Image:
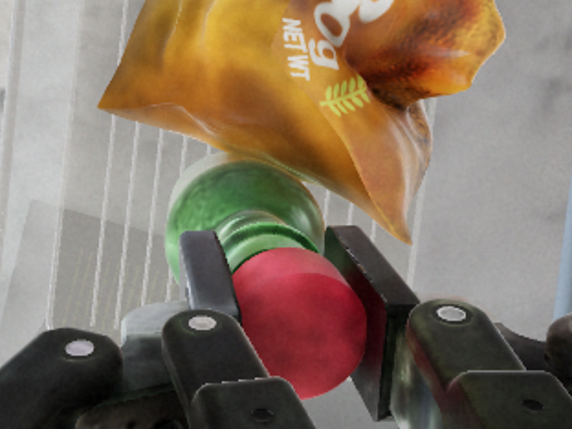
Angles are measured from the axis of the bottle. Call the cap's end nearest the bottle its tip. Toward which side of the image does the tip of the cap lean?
Left
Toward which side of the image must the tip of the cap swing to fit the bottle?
Right
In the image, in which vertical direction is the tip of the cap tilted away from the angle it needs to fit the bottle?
Up
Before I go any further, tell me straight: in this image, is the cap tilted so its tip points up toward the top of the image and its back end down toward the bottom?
Yes
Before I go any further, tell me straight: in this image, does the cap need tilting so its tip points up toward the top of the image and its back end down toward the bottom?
No
